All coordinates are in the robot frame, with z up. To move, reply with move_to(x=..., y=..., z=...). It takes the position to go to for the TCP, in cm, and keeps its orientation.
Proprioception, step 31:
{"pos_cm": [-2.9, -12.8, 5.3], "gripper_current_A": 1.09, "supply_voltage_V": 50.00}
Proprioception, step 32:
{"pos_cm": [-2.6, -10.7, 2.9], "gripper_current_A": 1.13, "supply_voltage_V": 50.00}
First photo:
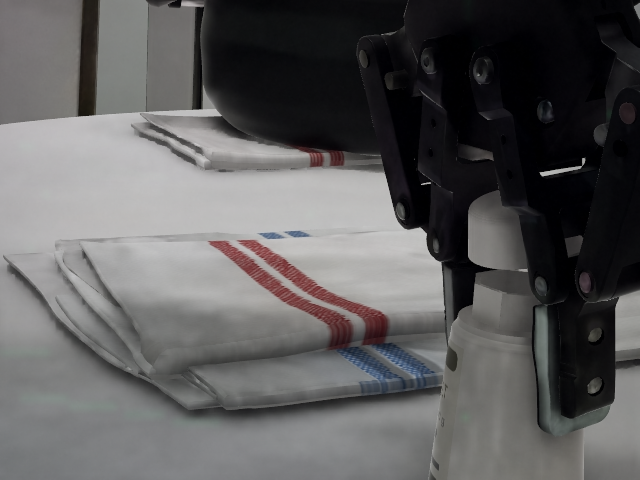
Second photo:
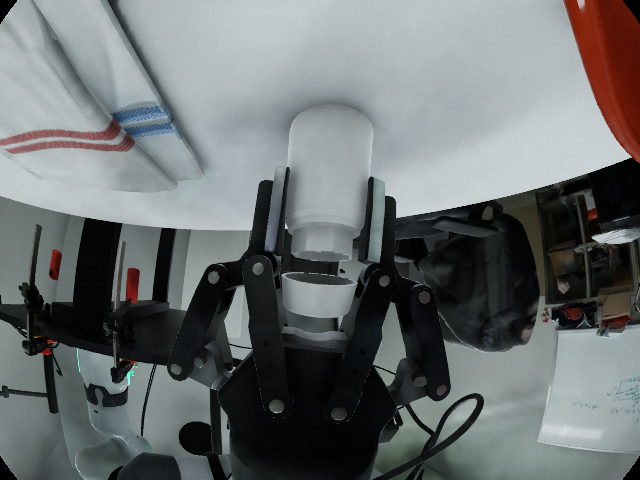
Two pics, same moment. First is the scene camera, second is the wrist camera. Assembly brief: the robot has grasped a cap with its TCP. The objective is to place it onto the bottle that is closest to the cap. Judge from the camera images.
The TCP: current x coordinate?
-2.6 cm
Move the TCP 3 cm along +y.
move_to(x=-2.6, y=-7.7, z=2.9)
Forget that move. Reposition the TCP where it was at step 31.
move_to(x=-2.9, y=-12.8, z=5.3)
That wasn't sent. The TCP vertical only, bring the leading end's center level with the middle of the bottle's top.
move_to(x=-2.6, y=-10.7, z=1.9)
